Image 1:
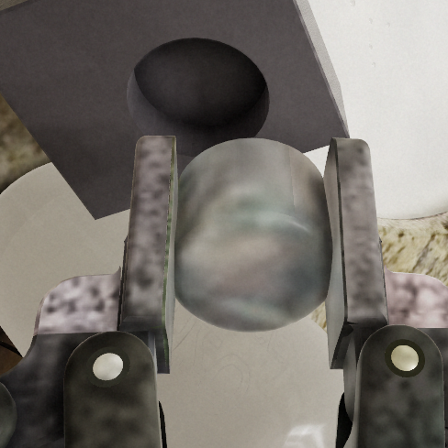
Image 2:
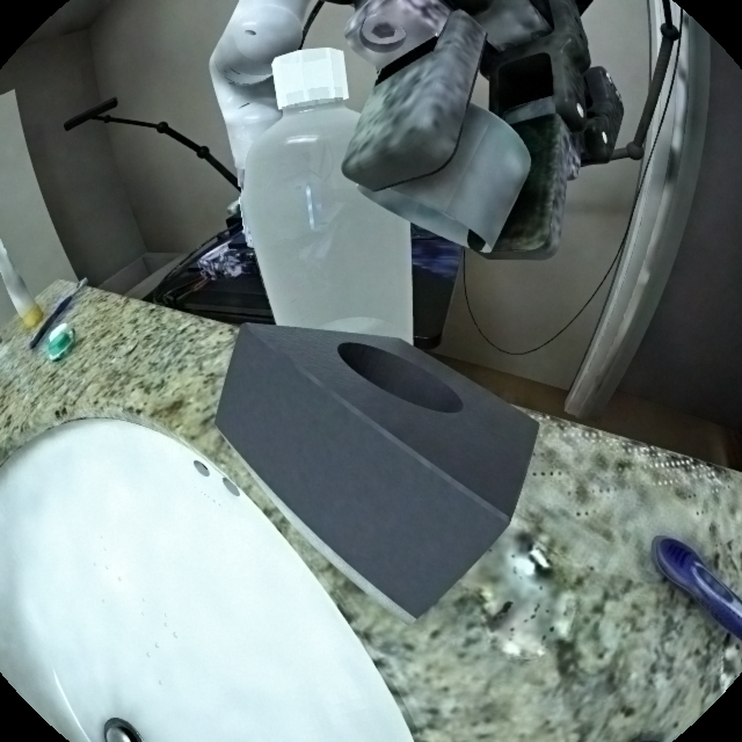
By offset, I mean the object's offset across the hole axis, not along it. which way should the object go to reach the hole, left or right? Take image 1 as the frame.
left

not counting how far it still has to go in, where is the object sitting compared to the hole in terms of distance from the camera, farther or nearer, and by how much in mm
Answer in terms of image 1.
farther, 1 mm

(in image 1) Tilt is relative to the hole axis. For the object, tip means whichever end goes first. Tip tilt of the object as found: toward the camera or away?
As found, the tip is tilted 2.7° away from the camera.

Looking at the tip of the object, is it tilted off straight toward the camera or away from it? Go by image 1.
Away

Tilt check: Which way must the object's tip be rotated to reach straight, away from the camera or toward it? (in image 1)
The tip must be rotated 2.7° toward the camera.
